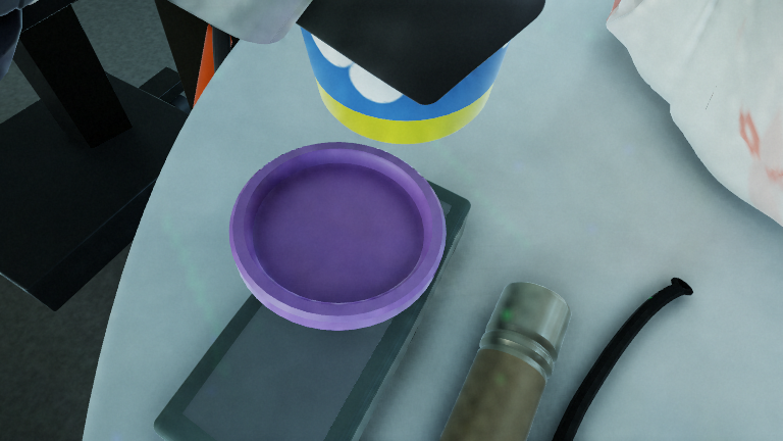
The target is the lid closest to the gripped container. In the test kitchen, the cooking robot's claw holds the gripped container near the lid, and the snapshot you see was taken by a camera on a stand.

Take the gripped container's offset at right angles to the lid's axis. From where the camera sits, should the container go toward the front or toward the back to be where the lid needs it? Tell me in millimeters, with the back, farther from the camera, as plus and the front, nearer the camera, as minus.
-22.0 mm

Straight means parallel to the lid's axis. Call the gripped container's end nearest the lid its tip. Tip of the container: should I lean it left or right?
Left.

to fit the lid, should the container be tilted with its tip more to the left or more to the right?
left

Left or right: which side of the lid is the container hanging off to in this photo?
right

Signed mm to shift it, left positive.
13.5 mm

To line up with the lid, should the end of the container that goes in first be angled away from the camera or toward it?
toward

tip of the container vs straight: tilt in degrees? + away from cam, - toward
+3°
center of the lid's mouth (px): (338, 218)
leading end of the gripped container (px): (404, 81)
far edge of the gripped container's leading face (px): (403, 26)
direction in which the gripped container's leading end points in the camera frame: [0.03, 0.51, 0.86]

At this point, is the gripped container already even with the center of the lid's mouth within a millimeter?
no
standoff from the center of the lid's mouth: 23.2 mm
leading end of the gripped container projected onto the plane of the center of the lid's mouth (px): (395, 152)
